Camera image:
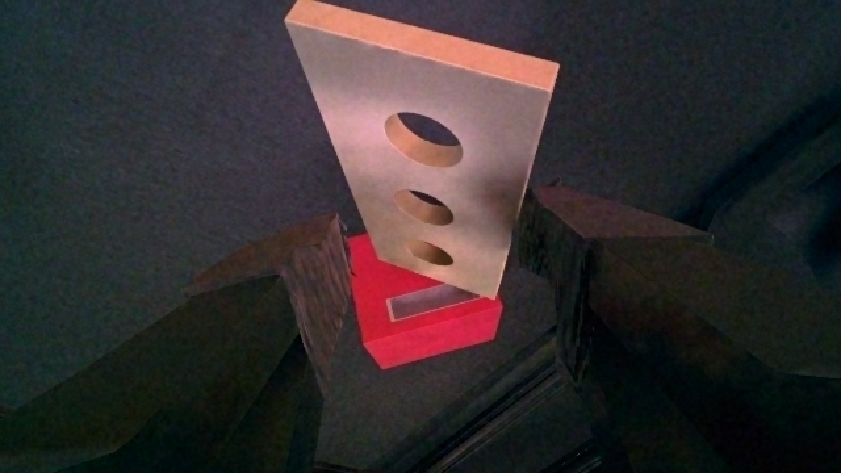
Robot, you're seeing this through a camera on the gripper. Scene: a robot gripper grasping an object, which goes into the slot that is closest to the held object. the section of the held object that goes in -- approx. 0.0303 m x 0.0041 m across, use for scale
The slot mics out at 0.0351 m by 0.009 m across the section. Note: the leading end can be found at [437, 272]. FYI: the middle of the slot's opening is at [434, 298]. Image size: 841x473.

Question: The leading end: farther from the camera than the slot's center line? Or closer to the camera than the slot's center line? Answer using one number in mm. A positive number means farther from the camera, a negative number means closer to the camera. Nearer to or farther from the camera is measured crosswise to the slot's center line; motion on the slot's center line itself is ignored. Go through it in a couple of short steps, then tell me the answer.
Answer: Leading end at [437, 272], slot at [434, 298]
Gap along the axis ≈ 73.8 mm
Pushed straight in, it lands at [445, 343]
Its miss has a component of 45.9 px closer to the camera
Scale that way ≈ 2.5 px/mm
Offset = 45.9 / 2.5 = 18.4 mm
Final answer: -18.4
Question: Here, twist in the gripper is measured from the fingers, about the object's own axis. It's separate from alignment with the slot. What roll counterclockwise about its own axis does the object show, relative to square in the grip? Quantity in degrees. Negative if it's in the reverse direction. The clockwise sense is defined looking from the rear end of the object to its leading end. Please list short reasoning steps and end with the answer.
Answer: Across its leading end, its midline runs from [380, 252] to [497, 292]
Square in the fingers, that would run from [375, 276] to [499, 267]
So it's rolled about 25° clockwise
Final answer: -25
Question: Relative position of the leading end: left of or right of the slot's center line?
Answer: Right
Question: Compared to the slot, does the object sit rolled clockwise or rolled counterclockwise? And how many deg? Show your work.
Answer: Across its leading end, its midline runs from [380, 252] to [497, 292]
Matched to the slot, that would run from [377, 287] to [496, 256]
So it's rolled about 36° clockwise
Final answer: Clockwise, 36°
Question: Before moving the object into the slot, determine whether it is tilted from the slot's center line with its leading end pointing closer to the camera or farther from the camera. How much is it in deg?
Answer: Farther, 1°
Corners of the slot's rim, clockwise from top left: [389, 299], [473, 277], [480, 297], [394, 320]
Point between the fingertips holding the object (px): [433, 222]
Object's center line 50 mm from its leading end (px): [427, 152]
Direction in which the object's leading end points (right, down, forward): [0.06, 0.42, 0.91]
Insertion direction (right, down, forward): [0.07, 0.44, 0.90]
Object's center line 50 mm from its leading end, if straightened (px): [424, 147]
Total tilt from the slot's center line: 1°
